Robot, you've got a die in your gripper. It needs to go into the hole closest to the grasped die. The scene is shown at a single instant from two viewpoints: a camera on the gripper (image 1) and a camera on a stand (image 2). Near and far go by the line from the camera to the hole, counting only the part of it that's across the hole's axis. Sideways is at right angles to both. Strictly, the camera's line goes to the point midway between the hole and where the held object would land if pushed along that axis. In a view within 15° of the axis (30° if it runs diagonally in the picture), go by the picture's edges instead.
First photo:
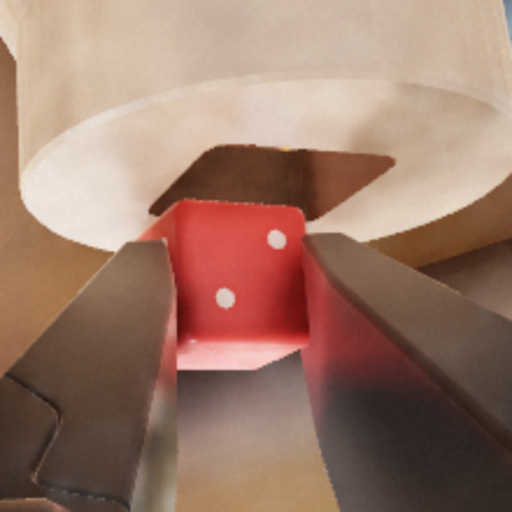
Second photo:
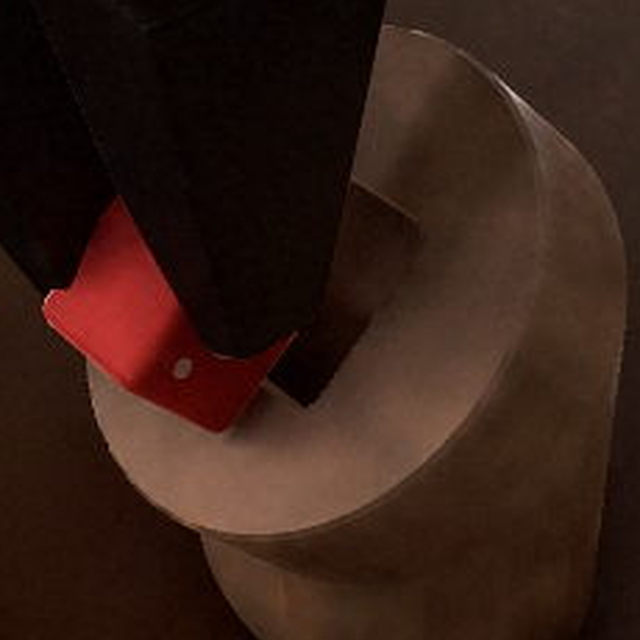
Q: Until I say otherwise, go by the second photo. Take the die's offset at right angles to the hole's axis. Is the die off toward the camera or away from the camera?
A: away from the camera
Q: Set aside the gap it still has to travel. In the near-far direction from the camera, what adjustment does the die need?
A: Move it nearer the camera.
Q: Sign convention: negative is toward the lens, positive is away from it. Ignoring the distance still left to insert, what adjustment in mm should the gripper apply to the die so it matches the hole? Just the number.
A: -3
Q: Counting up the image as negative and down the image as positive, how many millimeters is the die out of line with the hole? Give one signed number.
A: +8 mm
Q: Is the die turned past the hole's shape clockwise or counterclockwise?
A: clockwise
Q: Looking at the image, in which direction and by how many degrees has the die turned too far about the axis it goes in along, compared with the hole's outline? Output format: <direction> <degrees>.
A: clockwise 2
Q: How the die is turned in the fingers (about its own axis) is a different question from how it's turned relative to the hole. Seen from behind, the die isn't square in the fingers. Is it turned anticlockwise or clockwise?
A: clockwise
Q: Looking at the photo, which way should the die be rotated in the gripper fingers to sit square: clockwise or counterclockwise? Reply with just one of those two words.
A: counterclockwise
